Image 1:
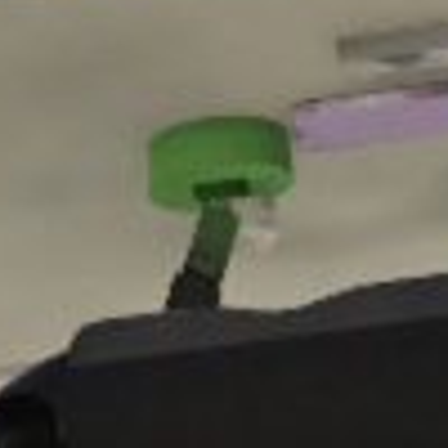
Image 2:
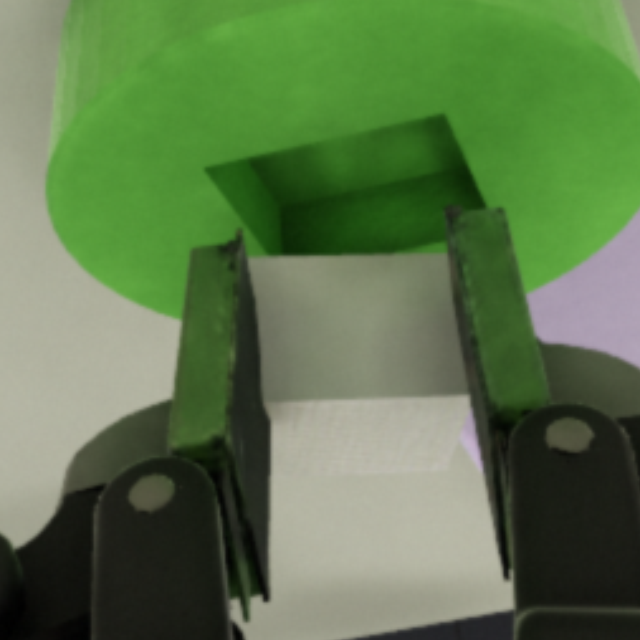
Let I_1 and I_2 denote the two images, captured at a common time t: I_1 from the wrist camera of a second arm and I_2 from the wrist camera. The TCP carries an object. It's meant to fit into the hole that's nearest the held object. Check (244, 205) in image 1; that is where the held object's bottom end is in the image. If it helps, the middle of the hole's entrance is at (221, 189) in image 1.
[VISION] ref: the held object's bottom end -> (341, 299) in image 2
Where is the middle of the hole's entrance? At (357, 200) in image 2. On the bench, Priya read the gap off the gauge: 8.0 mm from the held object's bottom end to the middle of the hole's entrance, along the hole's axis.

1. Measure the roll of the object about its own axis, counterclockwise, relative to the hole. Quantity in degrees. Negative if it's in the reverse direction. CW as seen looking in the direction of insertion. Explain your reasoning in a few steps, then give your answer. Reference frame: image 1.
Across its leading end, its midline runs from (222, 206) to (266, 204)
Matched to the hole, that would run from (221, 209) to (267, 202)
So it's rolled about 22° clockwise
So: -22
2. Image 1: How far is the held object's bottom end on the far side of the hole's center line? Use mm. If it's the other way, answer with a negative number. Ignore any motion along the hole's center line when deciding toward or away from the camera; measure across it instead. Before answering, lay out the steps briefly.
Image 1: leading end at (244, 205), hole at (221, 189)
Image 2: leading end at (341, 299), hole at (357, 200)
Let g be the gap along the axis, d the offset away from image 1's camera, and s the offset to the right in image 1
s ≈ 13.1 mm
In image 1 it looks 9.3 mm out along the axis: 0.96 g + 0.27 d = 9.3
In image 2 it looks -4.1 mm across the axis (right is positive): -0.99 d + 0.16 s = -4.1
Solving: g = 7.9 mm, d = 6.3 mm
So: 6.3
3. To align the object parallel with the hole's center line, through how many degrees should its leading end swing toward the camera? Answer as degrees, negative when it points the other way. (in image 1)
0
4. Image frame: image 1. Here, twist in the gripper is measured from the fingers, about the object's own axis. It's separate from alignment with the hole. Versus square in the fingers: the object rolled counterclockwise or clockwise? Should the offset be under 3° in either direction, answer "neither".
Clockwise
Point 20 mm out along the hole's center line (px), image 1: (224, 228)
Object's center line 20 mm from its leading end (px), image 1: (248, 244)
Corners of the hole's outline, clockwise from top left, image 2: (203, 167), (453, 110), (495, 230), (276, 277)
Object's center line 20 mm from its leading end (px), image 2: (354, 437)
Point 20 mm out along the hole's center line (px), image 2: (372, 331)
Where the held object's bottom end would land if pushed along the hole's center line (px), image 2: (336, 251)
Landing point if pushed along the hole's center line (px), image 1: (243, 190)
